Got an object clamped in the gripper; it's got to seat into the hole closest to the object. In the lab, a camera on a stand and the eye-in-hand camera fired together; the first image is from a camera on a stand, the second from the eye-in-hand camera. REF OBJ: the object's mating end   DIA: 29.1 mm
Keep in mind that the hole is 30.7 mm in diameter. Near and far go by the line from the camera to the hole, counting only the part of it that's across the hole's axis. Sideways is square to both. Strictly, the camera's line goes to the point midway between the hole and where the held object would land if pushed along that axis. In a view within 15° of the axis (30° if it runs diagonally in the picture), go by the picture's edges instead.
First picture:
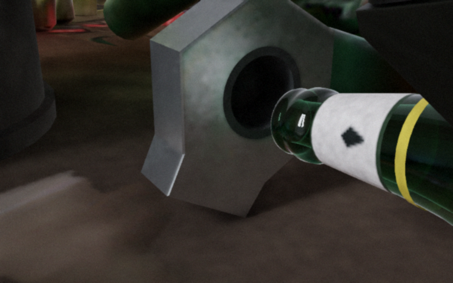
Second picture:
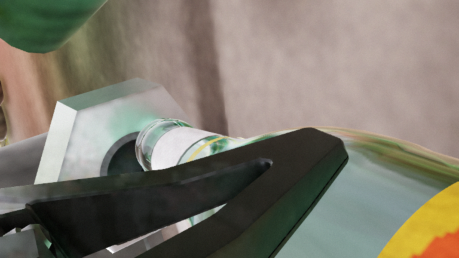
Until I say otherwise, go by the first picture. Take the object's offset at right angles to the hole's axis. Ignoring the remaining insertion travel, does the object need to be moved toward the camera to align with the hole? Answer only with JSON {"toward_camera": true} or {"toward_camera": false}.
{"toward_camera": true}
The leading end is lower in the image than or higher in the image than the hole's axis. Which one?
lower
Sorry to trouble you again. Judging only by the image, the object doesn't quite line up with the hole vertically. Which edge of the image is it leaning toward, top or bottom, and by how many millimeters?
Bottom, 5 mm
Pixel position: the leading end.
(293, 120)
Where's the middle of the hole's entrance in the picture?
(263, 93)
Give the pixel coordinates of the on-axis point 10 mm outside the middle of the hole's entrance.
(278, 100)
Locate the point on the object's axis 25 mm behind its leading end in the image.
(340, 130)
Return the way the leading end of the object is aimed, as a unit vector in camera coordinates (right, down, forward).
[-0.58, -0.18, 0.79]
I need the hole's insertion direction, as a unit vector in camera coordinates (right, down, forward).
[-0.54, -0.33, 0.78]
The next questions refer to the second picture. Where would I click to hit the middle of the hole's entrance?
(137, 170)
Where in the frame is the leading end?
(161, 145)
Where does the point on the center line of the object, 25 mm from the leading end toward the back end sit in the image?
(182, 158)
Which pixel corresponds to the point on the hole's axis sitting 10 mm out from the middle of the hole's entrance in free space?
(147, 176)
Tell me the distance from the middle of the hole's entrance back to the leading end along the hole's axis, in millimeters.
6
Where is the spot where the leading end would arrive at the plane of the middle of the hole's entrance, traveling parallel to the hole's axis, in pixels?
(154, 141)
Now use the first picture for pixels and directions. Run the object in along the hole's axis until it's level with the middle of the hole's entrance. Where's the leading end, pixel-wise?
(283, 115)
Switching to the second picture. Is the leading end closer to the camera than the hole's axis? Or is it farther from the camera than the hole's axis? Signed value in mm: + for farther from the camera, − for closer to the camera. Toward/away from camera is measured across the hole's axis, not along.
0
